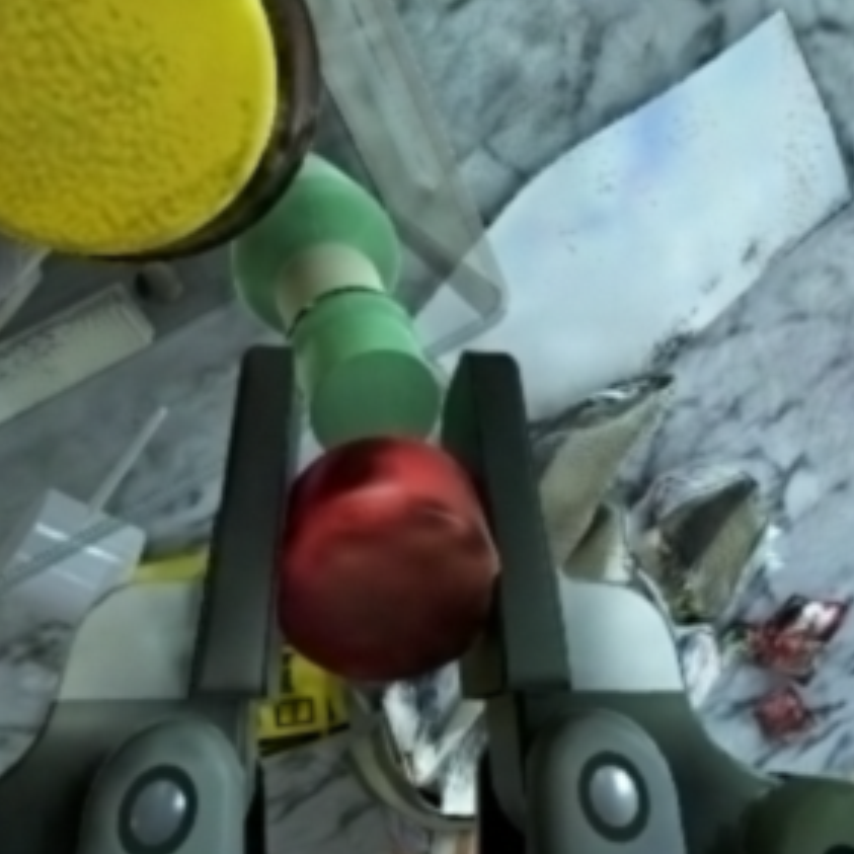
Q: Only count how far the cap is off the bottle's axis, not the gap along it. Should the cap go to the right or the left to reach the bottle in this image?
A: The right
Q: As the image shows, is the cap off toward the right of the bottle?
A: No
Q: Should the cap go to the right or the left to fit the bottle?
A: It should go to the right.
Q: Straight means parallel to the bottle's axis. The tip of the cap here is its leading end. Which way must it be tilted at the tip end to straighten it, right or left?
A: left
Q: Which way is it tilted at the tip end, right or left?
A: right
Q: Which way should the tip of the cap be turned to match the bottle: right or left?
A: Left
